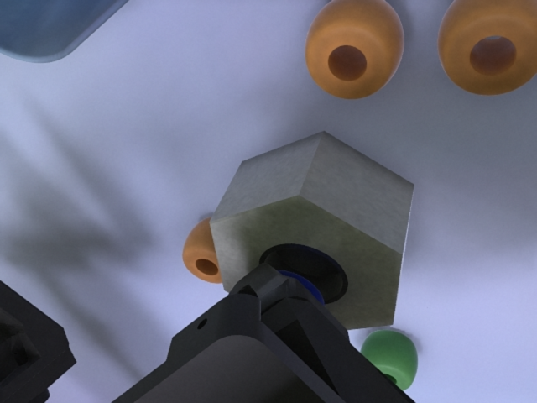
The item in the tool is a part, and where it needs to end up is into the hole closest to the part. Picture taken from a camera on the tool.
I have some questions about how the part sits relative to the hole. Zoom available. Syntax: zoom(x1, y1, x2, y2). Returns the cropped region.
zoom(230, 210, 380, 360)
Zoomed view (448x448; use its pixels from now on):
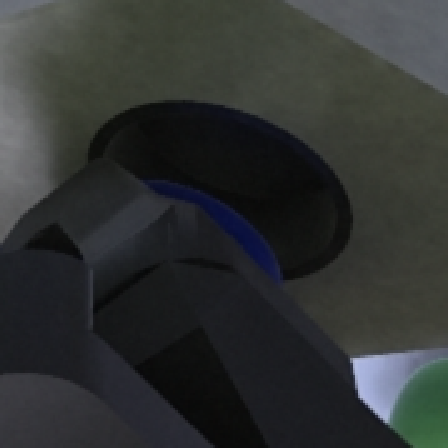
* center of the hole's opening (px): (216, 196)
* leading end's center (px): (194, 240)
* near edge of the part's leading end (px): (211, 188)
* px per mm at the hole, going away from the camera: 4.9
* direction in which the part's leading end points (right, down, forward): [0.45, -0.65, 0.61]
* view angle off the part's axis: 59°
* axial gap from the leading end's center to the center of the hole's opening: 2.0 mm
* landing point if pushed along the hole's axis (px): (199, 228)
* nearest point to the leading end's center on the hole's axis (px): (212, 208)
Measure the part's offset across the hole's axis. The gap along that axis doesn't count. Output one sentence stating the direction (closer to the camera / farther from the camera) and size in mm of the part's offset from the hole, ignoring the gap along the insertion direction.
The part is 7.5 mm farther from the camera.
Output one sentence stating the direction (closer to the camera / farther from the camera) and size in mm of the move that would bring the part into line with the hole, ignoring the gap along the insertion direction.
Move it 7.5 mm closer to the camera.
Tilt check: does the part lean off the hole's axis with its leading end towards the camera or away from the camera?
towards
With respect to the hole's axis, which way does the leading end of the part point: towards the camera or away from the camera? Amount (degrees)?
4° towards
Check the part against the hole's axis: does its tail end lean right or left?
left
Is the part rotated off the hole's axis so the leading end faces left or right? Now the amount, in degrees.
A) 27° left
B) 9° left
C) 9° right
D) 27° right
C
